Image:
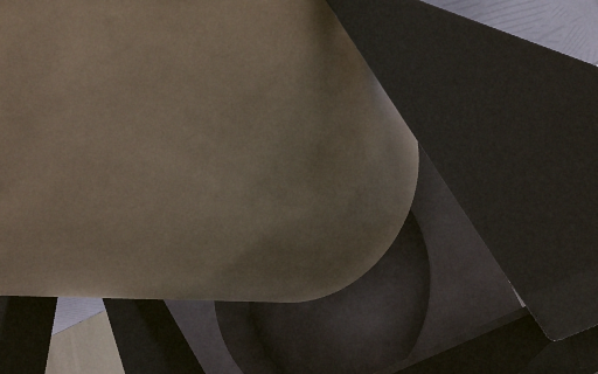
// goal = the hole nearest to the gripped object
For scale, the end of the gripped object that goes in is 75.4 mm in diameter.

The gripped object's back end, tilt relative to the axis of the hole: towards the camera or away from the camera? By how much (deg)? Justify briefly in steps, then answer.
If it were straight, the gripped object would be seen about 35° from end-on
It's seen about 35° from end-on
Its back end leans 35 - 35 = 0°
=> 0°

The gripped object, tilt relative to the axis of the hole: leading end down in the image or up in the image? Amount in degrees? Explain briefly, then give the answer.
Leading end at [295, 173]
50 mm back along its center line: [174, 109]
If it were straight, that would be at [173, 108]
The difference has a component of 0.7 px down in the image
At about 4.77 px/mm, that's 0.7 / 4.77 = 0.1 mm
Its back end leans asin(0.1 / 50) = 0° that way
=> 0°

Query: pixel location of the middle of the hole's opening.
[308, 275]

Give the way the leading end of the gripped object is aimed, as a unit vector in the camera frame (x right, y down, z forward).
[0.50, 0.24, 0.83]

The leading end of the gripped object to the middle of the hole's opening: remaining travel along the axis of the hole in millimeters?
17.4 mm

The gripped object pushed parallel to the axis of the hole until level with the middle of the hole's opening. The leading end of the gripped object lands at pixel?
[322, 188]
